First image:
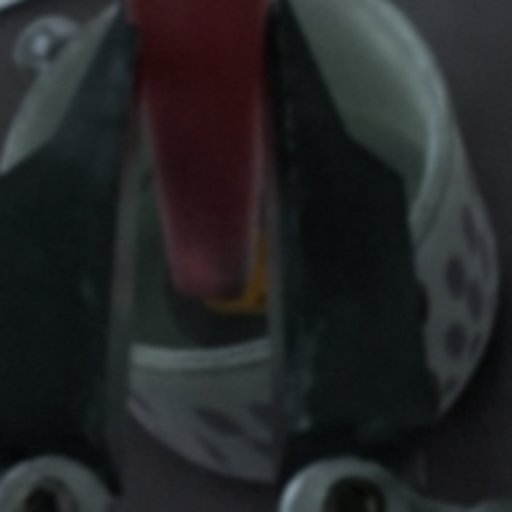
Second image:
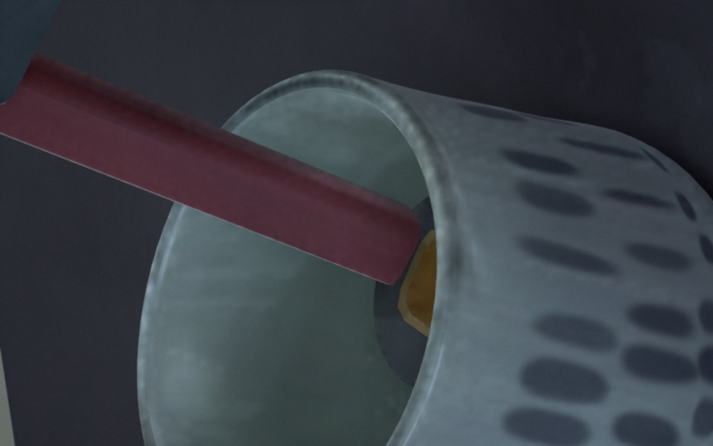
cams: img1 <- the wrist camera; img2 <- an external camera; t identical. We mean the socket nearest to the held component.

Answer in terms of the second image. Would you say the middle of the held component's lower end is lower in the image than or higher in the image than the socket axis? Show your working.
Leading end at (397, 244), socket at (441, 287)
Gap along the axis ≈ 18.4 mm
Pushed straight in, it lands at (462, 262)
Its miss has a component of 29.5 px toward the top of the picture
Scale that way ≈ 4.82 px/mm
Offset = 29.5 / 4.82 = 6.1 mm
Final answer: higher
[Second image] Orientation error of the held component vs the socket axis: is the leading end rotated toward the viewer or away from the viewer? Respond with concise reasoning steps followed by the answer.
If it were straight, the held component would be seen about 50° from end-on
It's seen about 65° from end-on
Its tail end leans 65 - 50 = 15° away from the viewer, so its leading end points toward the viewer
Final answer: toward
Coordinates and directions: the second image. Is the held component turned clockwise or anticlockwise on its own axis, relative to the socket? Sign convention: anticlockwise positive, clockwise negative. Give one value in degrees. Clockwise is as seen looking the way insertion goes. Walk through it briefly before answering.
Across its leading end, its midline runs from (380, 275) to (413, 213)
Matched to the socket, that would run from (382, 276) to (412, 212)
So it's rolled about 7° clockwise
Final answer: -7
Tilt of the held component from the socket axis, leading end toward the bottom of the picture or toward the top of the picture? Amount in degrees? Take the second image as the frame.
6 degrees down
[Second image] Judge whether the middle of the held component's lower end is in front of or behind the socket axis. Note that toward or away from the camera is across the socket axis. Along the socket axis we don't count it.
in front
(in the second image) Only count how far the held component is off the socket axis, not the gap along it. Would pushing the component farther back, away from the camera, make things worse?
No
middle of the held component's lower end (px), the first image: (214, 266)
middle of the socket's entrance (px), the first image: (252, 270)
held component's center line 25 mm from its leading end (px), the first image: (211, 221)
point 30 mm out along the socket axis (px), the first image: (214, 212)
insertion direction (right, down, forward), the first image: [0.23, 0.57, 0.79]
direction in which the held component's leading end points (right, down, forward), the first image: [-0.05, 0.53, 0.85]
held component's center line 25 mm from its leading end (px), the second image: (289, 201)
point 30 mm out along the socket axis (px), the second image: (332, 258)
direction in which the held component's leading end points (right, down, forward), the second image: [0.85, 0.34, 0.40]
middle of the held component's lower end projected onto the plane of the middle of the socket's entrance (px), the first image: (238, 298)
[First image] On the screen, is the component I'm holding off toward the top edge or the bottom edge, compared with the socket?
bottom
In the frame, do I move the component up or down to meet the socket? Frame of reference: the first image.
up
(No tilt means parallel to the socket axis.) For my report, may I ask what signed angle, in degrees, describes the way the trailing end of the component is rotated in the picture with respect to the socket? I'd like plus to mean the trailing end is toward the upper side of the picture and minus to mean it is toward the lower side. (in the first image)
-4°
